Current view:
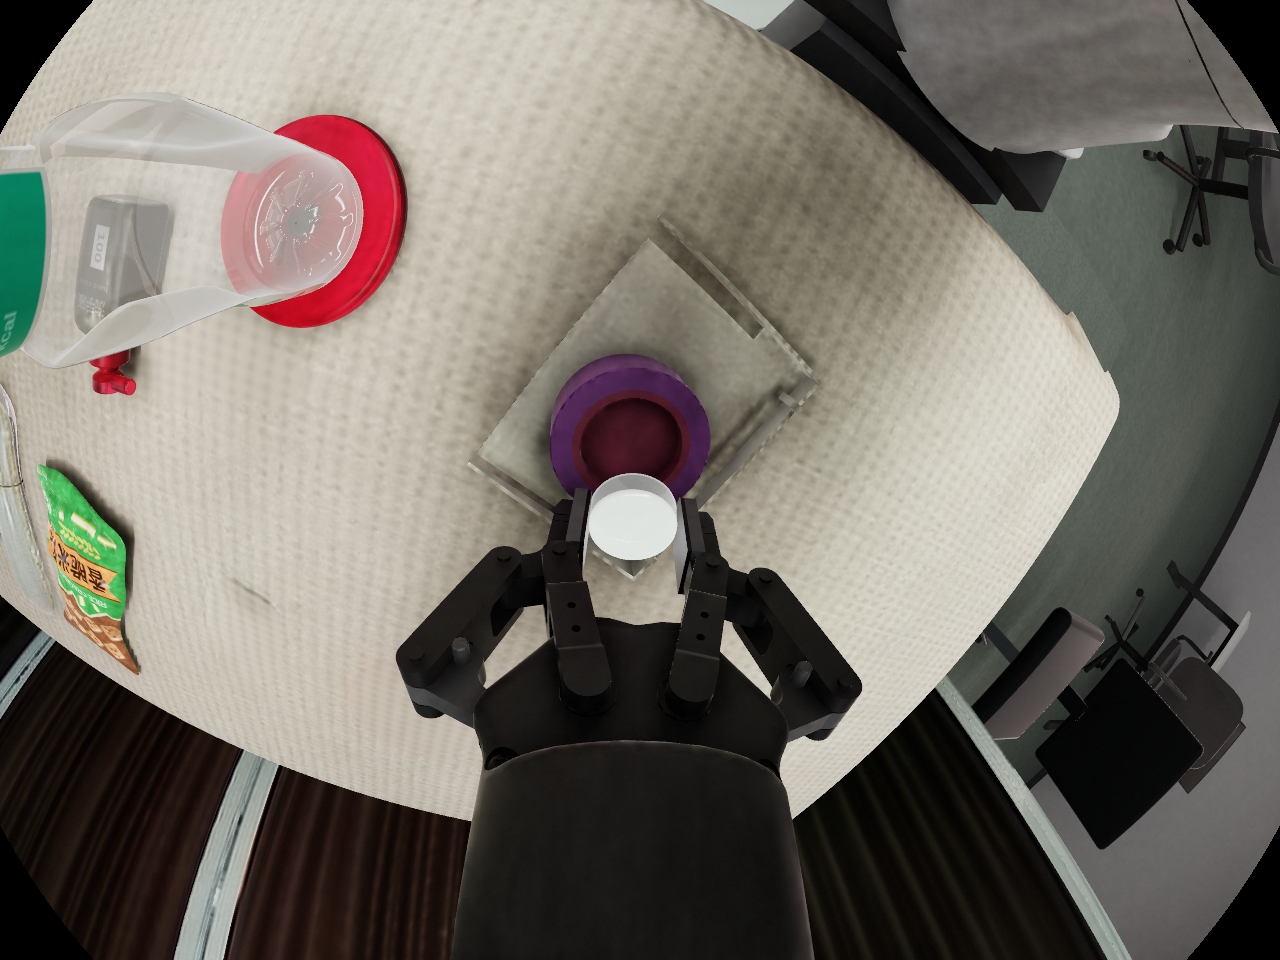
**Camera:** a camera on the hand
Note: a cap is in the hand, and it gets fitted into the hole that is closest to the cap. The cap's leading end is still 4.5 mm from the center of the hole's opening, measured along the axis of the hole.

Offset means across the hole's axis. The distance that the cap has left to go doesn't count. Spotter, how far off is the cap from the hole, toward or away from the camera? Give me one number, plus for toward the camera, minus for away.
-26 mm
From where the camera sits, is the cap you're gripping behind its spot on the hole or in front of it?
Behind
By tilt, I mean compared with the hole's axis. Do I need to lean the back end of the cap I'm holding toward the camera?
Yes.
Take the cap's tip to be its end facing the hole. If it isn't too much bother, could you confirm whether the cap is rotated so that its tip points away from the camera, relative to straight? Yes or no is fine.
No
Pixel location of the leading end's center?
(633, 509)
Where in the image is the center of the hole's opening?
(631, 447)
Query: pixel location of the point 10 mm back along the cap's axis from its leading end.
(632, 523)
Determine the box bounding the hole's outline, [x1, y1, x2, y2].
[579, 398, 682, 493]
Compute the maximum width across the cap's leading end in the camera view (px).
86 px
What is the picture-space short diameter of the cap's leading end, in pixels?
69 px
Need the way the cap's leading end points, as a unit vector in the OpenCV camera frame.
[0.00, -0.55, 0.84]
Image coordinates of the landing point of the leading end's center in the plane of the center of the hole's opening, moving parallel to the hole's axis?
(631, 504)
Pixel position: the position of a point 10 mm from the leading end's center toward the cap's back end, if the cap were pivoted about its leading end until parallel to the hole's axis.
(636, 521)
